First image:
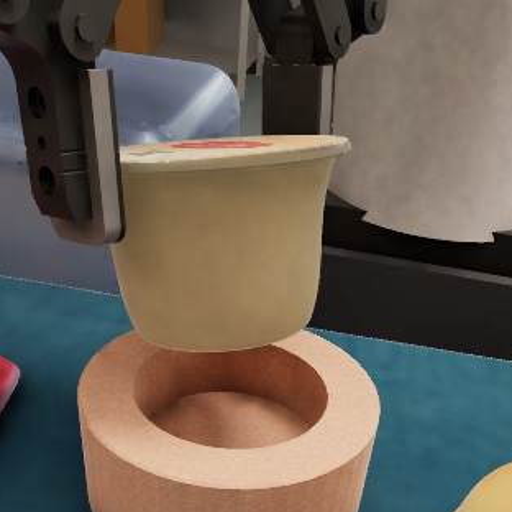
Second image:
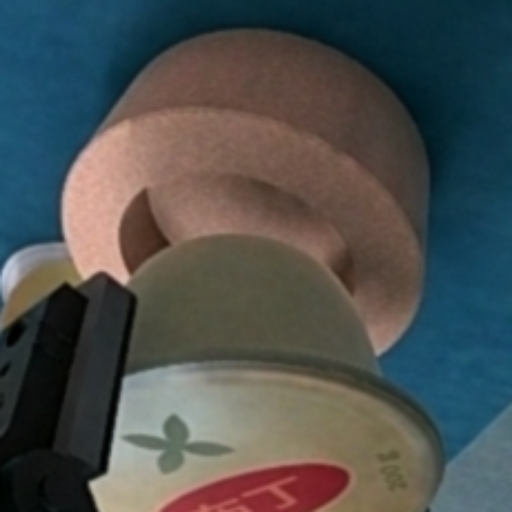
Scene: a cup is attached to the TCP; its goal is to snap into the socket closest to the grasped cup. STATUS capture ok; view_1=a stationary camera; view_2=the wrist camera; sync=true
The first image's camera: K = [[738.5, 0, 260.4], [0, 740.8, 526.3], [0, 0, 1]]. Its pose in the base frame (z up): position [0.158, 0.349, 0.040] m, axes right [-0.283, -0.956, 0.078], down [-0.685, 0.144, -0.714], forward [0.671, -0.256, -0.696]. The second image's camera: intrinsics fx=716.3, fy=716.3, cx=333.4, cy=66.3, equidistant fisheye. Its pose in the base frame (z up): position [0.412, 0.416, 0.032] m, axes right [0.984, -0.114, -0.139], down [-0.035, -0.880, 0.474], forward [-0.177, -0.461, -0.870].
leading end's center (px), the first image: x=223, y=326
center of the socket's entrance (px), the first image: x=231, y=387
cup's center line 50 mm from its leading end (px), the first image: x=209, y=146
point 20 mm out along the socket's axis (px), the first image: x=234, y=332
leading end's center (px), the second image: x=234, y=319
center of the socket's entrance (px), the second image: x=233, y=269
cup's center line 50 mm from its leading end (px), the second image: x=238, y=497
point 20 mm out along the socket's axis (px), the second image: x=212, y=326
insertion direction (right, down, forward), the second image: [0.14, -0.47, 0.87]
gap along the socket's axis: 19 mm
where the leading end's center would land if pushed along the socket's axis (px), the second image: x=252, y=264
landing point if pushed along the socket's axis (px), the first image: x=221, y=378
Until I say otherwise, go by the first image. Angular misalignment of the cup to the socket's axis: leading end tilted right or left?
right
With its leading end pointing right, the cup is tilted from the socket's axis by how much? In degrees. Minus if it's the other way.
7.4
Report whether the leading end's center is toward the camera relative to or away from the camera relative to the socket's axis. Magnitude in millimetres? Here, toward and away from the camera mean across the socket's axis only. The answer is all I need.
away, 5 mm
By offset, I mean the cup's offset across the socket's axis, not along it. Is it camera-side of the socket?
No.
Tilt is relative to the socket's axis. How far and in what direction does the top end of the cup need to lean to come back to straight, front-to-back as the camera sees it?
13.7° toward the camera
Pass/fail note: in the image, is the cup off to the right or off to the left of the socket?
Off to the left
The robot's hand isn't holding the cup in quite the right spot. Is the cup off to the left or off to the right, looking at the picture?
It's off to the left.
